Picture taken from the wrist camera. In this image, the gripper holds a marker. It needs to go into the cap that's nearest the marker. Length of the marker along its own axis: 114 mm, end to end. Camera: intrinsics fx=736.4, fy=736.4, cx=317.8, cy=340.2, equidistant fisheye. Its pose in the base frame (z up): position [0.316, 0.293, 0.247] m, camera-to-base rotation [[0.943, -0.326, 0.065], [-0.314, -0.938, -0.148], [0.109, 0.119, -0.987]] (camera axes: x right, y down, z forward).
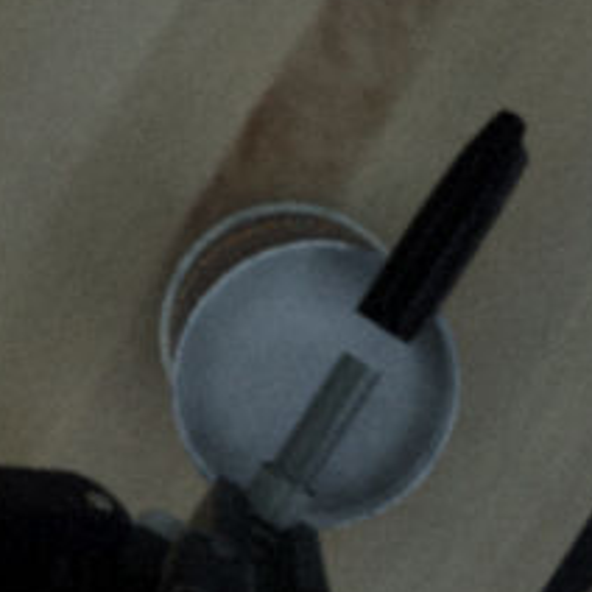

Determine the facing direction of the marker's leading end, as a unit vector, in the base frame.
[0.78, 0.62, -0.07]
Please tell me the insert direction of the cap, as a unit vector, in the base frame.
[0.78, 0.63, 0.01]
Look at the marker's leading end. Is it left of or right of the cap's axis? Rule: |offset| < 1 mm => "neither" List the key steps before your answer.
Leading end at [362, 363], cap at [381, 328]
Gap along the axis ≈ 7.7 mm
Pushed straight in, it lands at [384, 329]
Its miss has a component of 2.9 px right
Scale that way ≈ 5.13 px/mm
Offset = 2.9 / 5.13 = 0.6 mm
Answer: neither
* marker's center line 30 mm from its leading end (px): [280, 492]
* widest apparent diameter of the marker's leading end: 46 px
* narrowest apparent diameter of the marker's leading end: 2 px
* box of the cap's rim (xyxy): [359, 313, 403, 342]
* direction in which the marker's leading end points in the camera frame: [0.54, -0.84, 0.02]
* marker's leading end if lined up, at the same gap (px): [360, 361]
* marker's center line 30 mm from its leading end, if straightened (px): [281, 489]
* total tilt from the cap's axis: 5 deg
